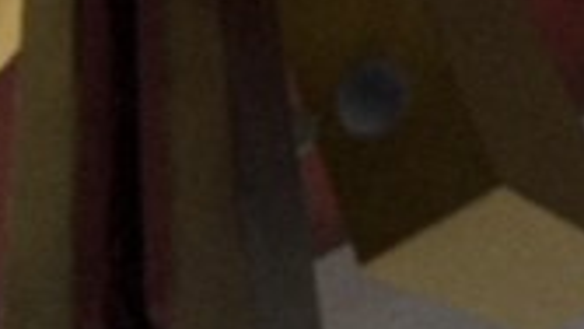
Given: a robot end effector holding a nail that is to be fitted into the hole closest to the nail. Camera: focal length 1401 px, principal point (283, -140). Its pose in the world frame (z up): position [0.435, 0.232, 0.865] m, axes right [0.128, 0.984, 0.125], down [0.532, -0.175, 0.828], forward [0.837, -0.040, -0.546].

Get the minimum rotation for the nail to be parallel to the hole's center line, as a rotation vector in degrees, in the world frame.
[-2, 3, 13]
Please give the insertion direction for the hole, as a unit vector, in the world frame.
[0.90, 0.43, 0.00]
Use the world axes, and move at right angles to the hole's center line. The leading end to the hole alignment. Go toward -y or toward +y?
+y
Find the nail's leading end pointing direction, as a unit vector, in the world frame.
[0.97, 0.21, 0.06]
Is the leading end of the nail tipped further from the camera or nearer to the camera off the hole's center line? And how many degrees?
Unclear from this view: probably between 4.0° nearer and 27.0° further. A closer look or another angle would help.
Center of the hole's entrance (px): (369, 97)
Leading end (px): (294, 131)
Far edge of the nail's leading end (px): (275, 120)
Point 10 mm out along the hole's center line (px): (329, 74)
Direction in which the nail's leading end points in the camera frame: [0.34, 0.53, 0.77]
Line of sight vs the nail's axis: 30.4°
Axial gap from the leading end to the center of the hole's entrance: 12.6 mm
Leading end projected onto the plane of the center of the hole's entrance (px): (348, 157)
